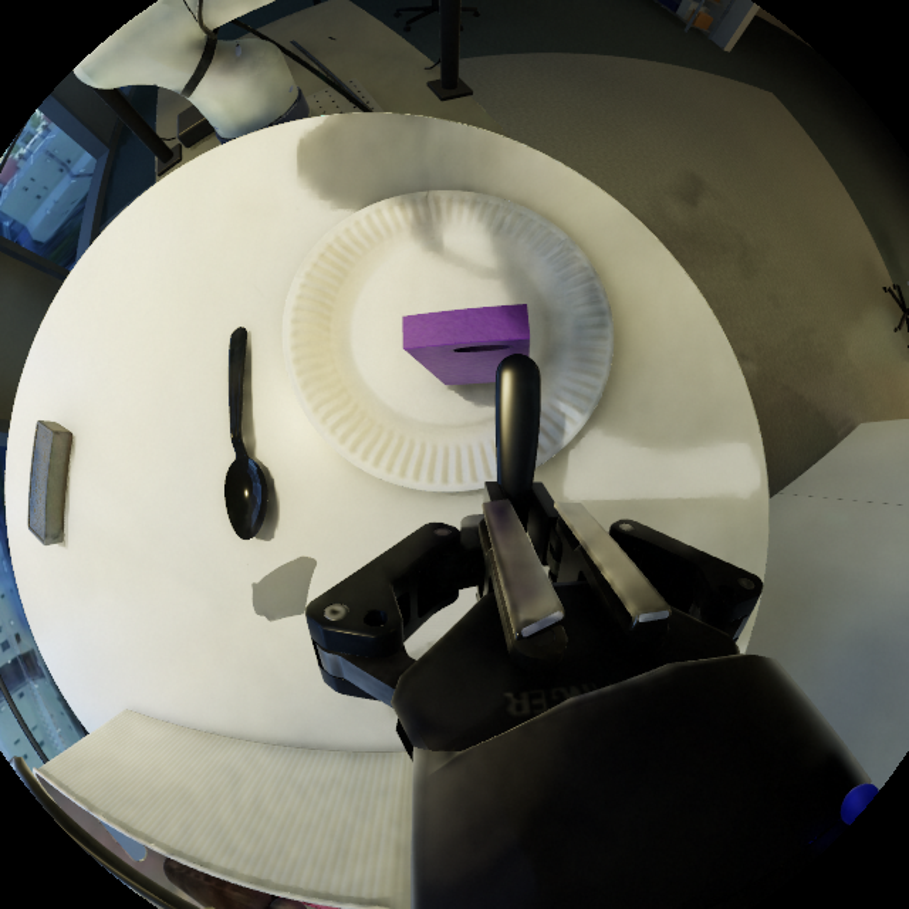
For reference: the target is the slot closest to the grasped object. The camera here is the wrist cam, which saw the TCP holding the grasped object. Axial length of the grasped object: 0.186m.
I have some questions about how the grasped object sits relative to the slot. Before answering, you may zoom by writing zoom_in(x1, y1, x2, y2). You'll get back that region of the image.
zoom_in(410, 320, 620, 530)
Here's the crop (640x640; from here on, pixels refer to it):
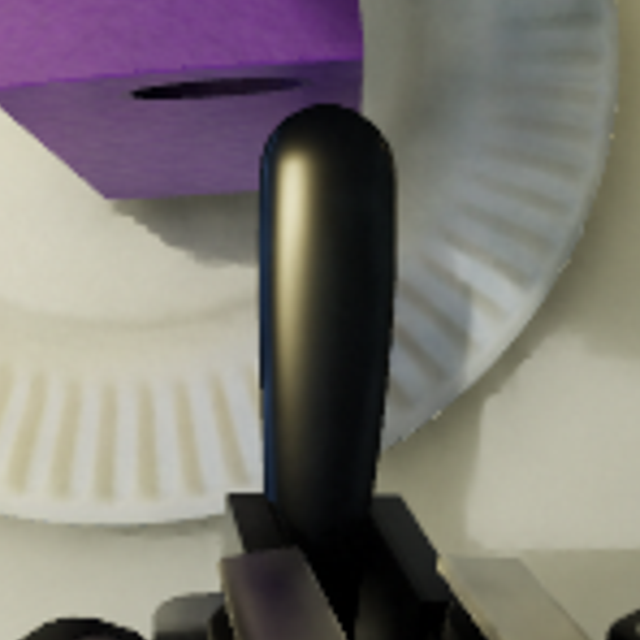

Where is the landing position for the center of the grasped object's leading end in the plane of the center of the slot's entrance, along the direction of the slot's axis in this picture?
[325, 88]

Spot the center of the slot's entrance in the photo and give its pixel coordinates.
[215, 88]

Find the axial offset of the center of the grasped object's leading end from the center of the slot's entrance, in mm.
3

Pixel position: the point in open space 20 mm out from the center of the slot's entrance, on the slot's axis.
[222, 222]

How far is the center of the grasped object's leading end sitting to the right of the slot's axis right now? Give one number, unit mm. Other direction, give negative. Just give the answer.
16

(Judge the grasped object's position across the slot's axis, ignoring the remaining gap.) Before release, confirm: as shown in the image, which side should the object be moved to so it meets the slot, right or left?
Left

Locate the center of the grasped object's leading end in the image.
[326, 105]

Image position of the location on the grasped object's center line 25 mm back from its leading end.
[325, 272]

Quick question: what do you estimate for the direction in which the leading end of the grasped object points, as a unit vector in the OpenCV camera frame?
[0.03, -1.00, -0.01]

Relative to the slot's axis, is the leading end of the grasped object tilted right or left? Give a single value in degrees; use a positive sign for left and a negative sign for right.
-3.8

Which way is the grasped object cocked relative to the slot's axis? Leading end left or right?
Right

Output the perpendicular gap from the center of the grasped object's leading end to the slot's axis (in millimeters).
16
